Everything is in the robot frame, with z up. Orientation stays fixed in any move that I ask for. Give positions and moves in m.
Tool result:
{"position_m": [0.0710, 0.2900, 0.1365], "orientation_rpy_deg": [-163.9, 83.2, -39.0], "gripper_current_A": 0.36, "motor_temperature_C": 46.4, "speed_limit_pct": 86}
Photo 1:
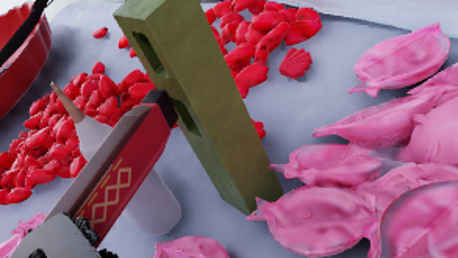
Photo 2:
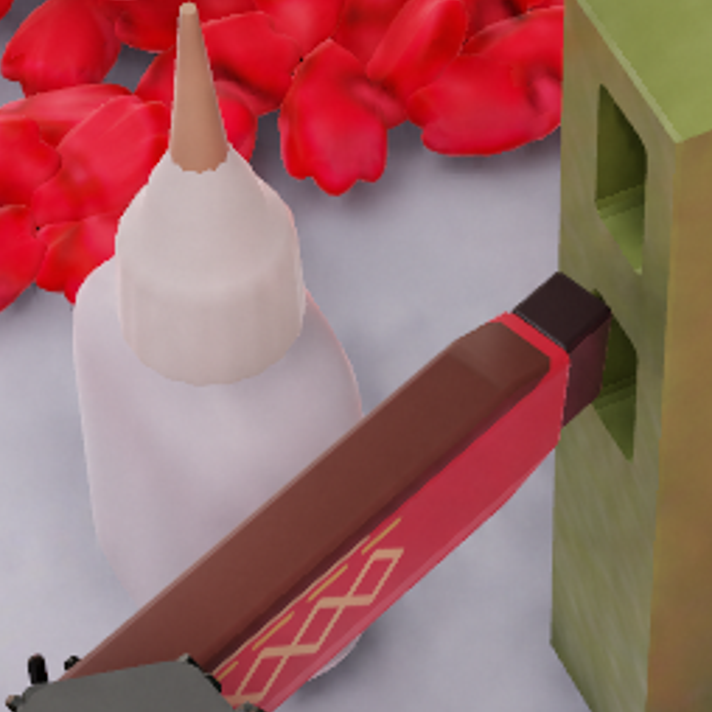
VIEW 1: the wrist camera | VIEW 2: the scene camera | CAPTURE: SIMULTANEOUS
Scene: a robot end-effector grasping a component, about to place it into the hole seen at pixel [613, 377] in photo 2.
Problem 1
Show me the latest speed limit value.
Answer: 86%
